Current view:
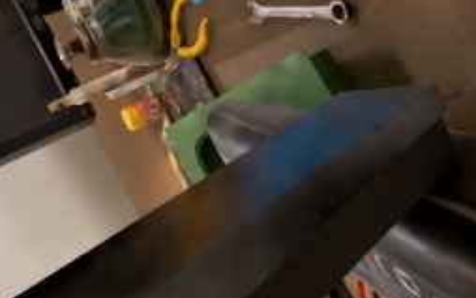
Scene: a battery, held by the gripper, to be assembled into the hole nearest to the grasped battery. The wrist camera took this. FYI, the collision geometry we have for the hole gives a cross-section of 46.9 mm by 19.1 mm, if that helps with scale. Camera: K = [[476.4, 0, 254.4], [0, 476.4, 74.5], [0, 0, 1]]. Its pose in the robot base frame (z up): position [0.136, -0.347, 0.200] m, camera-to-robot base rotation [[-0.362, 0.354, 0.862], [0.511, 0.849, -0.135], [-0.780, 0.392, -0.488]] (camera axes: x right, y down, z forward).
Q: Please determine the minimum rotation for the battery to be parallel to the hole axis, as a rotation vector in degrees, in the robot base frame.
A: [7, 11, 15]

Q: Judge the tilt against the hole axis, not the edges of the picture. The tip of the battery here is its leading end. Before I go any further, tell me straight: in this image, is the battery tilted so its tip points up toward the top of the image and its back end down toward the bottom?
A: Yes

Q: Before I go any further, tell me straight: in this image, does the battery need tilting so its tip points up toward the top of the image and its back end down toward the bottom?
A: No

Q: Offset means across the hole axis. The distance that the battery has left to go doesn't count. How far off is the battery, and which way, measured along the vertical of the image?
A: 12.1 mm toward the top

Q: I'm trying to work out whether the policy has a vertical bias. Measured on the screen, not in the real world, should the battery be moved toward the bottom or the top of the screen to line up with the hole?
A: Bottom

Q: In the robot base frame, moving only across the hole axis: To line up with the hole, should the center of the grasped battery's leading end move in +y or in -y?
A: +y

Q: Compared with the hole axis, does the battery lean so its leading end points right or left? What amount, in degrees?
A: 18 degrees left

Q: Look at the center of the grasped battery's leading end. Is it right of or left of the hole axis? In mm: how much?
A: 4.8 mm right

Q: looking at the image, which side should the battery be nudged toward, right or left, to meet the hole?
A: left
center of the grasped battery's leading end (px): (239, 149)
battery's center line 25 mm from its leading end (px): (257, 158)
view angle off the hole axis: 3 degrees
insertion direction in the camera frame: [-0.03, 0.17, 0.98]
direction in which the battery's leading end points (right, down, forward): [-0.33, 0.01, 0.95]

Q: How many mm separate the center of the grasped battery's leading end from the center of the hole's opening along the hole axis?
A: Hard to tell when looking along the axis: about 3 to 27 mm. A look from the side would settle it.
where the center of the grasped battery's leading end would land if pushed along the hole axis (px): (239, 149)
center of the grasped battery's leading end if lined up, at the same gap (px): (228, 176)
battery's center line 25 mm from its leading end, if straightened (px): (238, 148)
